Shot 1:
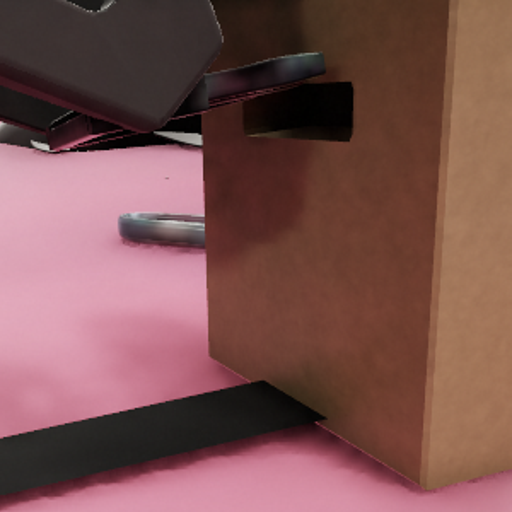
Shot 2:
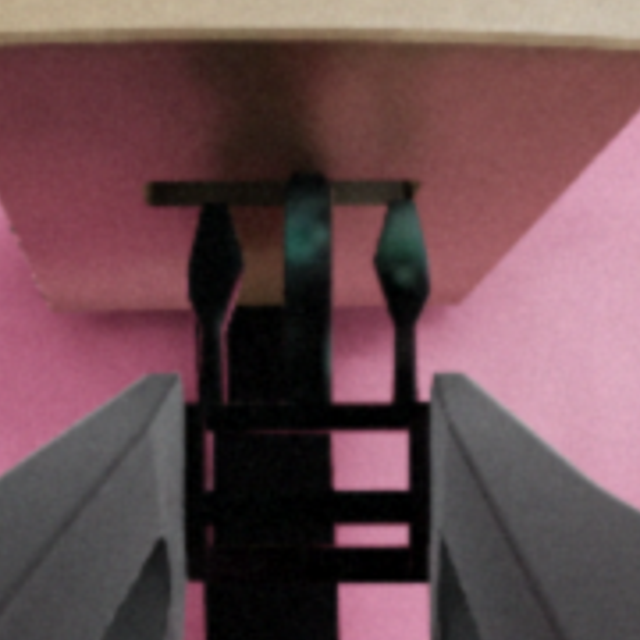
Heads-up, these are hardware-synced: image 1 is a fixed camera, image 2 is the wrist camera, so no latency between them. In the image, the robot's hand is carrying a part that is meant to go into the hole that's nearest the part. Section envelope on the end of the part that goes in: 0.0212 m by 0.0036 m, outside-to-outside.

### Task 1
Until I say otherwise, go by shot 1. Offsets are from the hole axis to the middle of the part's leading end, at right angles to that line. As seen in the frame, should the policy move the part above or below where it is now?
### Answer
Below
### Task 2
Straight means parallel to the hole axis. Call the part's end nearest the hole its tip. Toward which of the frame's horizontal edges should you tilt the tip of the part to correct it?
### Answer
Toward the bottom edge
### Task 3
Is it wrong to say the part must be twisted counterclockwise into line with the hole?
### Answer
Yes
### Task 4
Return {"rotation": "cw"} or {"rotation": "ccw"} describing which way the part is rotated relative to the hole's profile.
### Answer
{"rotation": "ccw"}
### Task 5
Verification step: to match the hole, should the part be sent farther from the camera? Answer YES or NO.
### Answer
YES
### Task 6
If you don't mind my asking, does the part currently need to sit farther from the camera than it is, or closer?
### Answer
farther
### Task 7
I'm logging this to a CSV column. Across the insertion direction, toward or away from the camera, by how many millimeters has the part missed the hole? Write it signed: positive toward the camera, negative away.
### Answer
2.4
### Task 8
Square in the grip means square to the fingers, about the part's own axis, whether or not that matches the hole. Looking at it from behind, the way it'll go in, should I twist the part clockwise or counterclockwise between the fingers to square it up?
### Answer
clockwise
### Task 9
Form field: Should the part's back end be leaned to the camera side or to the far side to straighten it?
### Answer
The back end should be leaned 2° to the camera side.
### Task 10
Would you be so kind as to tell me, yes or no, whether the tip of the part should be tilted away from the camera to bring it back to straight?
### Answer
Yes
